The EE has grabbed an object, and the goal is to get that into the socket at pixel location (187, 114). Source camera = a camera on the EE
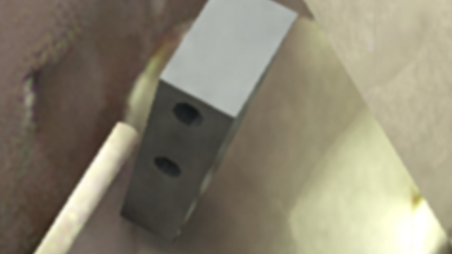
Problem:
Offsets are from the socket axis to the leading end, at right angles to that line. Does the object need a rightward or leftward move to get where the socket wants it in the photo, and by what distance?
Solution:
Rightward, 8.9 mm
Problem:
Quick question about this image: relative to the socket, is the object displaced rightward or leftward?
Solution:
It's displaced leftward.
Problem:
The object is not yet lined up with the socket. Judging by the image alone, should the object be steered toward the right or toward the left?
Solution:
Toward the right
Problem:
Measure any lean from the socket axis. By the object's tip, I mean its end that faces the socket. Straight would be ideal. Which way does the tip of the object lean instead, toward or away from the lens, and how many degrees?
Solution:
Toward the lens, 10°
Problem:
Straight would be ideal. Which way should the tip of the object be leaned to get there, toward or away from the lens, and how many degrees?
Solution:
Away from the lens, 10°
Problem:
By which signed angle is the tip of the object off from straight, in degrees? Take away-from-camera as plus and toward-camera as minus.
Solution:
-10°
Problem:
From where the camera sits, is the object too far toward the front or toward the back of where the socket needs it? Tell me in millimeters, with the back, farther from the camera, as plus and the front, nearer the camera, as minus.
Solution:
-5.4 mm
